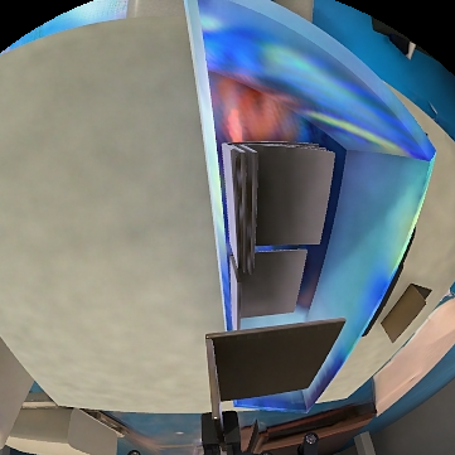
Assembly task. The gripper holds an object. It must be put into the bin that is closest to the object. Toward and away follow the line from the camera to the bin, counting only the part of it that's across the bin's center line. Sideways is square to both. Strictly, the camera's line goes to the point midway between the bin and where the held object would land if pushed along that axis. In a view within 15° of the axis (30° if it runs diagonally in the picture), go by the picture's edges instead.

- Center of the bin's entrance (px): (311, 327)
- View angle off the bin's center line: 55.9 degrees

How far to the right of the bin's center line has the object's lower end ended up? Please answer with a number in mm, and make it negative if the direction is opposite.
-33.8
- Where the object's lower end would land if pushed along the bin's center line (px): (261, 333)
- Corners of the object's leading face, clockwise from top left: (204, 332), (345, 315), (307, 385), (216, 399)
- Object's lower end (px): (270, 366)

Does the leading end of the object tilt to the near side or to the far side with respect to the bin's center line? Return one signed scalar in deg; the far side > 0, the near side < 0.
-1.4

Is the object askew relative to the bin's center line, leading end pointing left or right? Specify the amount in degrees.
0.8 degrees right

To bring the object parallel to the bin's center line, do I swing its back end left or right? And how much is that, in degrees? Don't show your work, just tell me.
0.8 degrees right
